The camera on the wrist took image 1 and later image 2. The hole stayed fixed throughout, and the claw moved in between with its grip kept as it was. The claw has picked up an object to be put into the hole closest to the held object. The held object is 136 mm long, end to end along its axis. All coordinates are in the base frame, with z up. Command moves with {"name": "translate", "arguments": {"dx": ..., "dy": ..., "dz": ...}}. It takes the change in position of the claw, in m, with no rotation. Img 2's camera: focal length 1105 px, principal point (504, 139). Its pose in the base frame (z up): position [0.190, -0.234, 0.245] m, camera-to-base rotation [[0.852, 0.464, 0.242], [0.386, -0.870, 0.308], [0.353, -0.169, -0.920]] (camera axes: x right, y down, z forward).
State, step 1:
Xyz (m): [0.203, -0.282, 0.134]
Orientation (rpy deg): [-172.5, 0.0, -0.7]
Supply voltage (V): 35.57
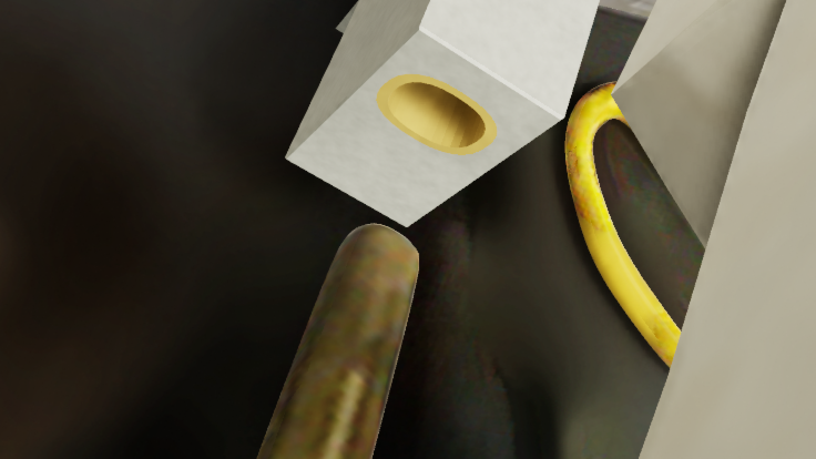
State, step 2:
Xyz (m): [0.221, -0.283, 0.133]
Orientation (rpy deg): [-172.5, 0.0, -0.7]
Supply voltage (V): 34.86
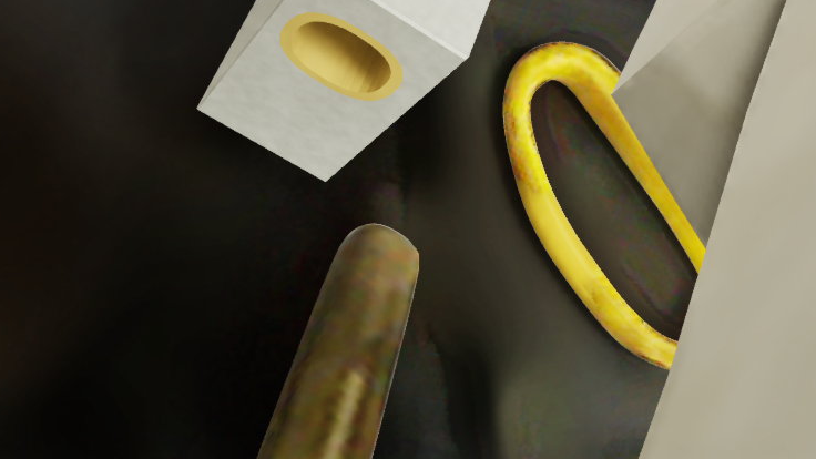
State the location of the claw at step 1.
[0.203, -0.282, 0.134]
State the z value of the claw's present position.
0.133
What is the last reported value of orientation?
[-172.5, 0.0, -0.7]
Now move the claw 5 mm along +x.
{"name": "translate", "arguments": {"dx": 0.005, "dy": 0.000, "dz": 0.000}}
